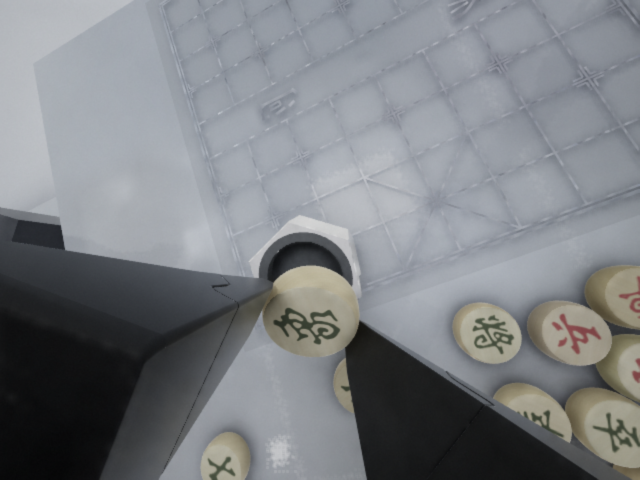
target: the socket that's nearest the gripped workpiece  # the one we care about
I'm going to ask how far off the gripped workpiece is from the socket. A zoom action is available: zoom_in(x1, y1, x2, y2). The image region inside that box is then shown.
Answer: zoom_in(250, 220, 410, 380)
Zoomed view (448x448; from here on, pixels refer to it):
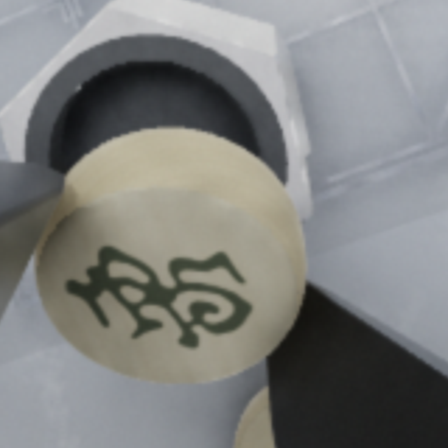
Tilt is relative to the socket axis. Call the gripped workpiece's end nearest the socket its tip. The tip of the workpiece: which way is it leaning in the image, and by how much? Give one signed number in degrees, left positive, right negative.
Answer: 6°
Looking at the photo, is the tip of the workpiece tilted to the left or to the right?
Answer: To the left.
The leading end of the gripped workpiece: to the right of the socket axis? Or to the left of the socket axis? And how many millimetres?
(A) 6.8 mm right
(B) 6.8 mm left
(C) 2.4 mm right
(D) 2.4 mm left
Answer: A
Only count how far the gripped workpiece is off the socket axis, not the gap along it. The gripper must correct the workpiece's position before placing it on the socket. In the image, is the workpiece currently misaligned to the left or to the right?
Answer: To the right
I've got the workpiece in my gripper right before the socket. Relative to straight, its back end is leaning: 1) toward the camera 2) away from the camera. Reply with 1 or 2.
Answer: 2
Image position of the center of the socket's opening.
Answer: (153, 165)
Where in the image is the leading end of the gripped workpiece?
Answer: (176, 226)
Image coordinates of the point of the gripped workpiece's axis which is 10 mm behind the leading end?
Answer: (168, 275)
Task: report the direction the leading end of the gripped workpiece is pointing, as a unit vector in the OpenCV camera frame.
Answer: [0.07, -0.42, 0.90]
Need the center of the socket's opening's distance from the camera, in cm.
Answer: 11.6 cm
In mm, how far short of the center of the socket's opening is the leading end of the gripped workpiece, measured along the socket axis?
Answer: 19.8 mm
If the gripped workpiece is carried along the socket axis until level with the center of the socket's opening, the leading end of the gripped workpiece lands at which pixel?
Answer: (191, 173)
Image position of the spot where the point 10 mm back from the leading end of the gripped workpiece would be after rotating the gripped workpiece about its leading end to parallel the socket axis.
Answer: (165, 261)
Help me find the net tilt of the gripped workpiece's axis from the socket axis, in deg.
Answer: 13
